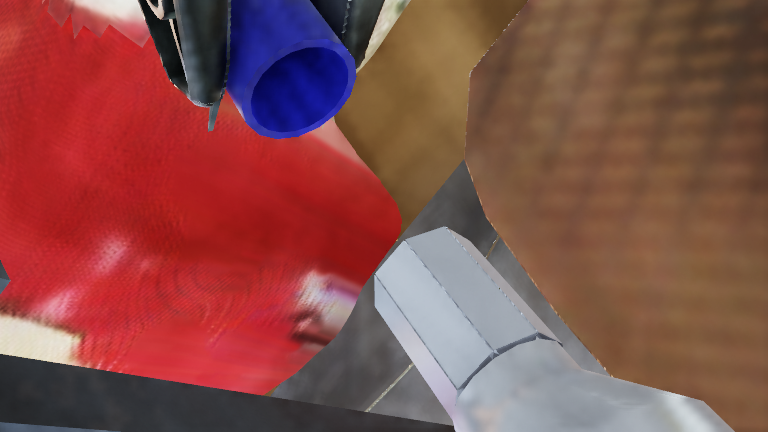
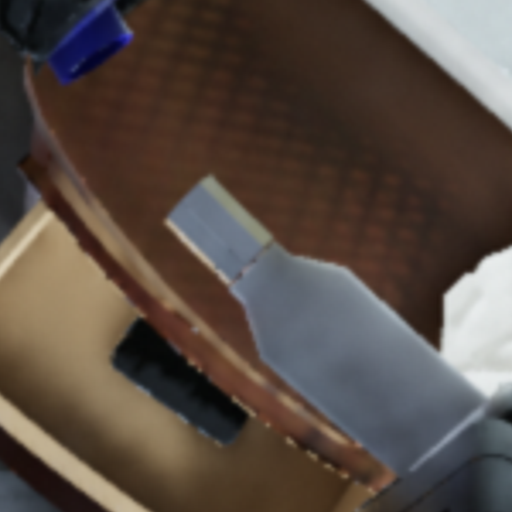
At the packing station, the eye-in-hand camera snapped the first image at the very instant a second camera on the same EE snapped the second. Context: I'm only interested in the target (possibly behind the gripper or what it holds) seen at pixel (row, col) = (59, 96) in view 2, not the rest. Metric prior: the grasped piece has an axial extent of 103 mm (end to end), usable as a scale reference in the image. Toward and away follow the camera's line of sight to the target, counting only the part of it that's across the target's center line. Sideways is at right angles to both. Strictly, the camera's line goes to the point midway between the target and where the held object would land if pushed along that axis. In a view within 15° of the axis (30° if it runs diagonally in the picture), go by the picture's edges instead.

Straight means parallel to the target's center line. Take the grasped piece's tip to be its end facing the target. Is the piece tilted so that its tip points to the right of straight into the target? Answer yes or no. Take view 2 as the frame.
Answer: no
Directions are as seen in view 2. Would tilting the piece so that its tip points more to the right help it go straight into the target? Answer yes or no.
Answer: yes
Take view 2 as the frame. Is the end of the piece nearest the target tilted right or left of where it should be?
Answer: left
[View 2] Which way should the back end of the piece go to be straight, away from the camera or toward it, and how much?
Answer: Away from the camera, 10 degrees.
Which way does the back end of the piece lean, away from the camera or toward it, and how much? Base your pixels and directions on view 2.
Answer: Toward the camera, 10 degrees.
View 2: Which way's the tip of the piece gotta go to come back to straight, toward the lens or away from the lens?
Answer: Toward
